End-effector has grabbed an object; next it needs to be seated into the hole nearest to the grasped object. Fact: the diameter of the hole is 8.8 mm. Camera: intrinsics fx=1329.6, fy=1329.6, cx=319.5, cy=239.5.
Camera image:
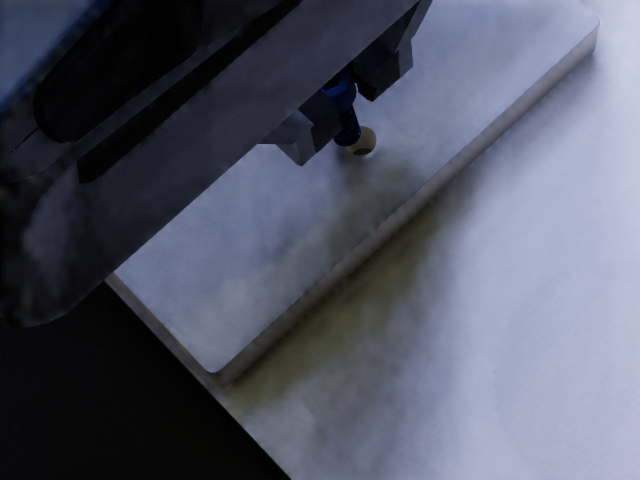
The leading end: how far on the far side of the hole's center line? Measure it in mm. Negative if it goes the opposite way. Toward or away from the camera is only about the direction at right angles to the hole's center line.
+0.7

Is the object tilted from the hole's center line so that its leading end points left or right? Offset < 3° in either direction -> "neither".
Right

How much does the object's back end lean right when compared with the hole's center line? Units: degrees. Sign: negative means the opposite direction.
-5

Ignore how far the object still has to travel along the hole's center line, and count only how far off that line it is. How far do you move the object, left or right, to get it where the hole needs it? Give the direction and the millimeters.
3.4 mm right

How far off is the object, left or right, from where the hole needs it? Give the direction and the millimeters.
3.4 mm left

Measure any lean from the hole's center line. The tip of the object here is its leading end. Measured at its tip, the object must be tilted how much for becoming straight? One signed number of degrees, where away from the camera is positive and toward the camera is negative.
+6°

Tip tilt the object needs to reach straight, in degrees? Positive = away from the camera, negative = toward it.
+6°
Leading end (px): (347, 134)
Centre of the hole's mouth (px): (360, 140)
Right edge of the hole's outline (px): (376, 137)
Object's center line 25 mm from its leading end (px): (329, 84)
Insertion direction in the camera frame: [0.10, 0.38, 0.92]
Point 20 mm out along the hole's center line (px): (354, 106)
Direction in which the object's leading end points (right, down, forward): [0.20, 0.46, 0.87]
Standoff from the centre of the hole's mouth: 3.6 mm
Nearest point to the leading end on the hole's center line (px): (359, 134)
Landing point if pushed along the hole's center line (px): (348, 140)
